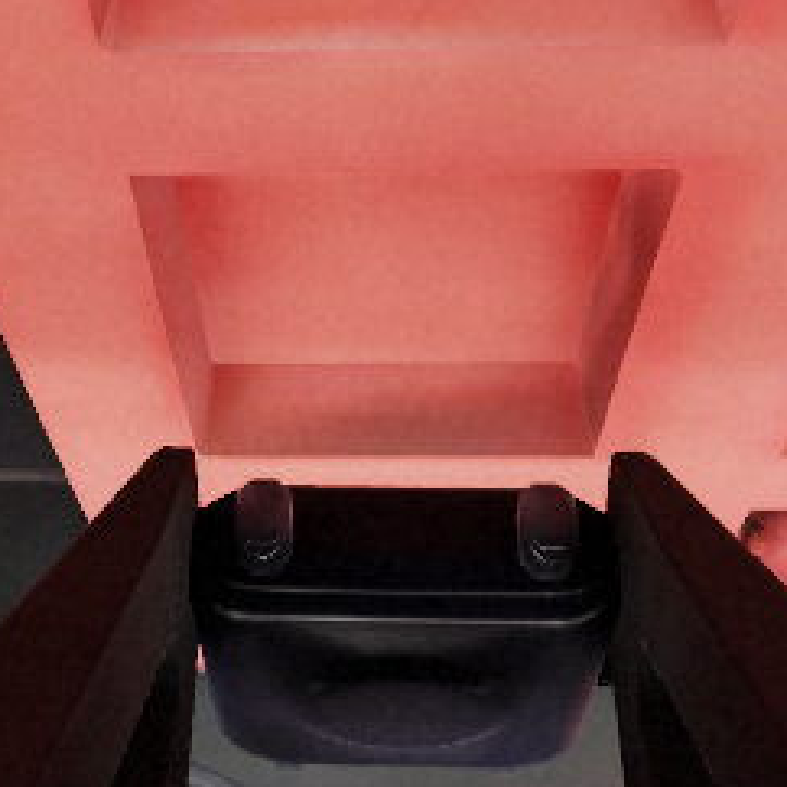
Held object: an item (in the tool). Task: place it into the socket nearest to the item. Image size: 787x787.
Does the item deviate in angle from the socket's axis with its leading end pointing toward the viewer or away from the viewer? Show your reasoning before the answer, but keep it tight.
If it were straight, the item would be seen about 72° from end-on
It's seen about 66° from end-on
Its tail end leans 72 - 66 = 6° toward the viewer, so its leading end points away from the viewer
Answer: away

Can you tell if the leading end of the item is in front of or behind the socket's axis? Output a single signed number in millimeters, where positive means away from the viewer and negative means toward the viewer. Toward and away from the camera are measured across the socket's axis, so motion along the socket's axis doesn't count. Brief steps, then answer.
Leading end at [398, 592], socket at [397, 337]
Gap along the axis ≈ 27.5 mm
Pushed straight in, it lands at [392, 319]
Its miss has a component of 18.2 px toward the viewer
Scale that way ≈ 4.74 px/mm
Offset = 18.2 / 4.74 = 3.8 mm
Answer: -3.8

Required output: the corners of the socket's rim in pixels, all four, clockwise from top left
[122, 169], [686, 165], [595, 458], [196, 456]

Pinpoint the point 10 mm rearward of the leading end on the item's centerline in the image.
[400, 709]

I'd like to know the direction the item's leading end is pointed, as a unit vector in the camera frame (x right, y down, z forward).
[0.04, -0.72, 0.70]

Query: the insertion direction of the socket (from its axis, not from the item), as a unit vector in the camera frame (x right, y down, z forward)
[0.02, -0.78, 0.63]

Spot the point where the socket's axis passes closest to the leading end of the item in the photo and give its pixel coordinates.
[404, 606]
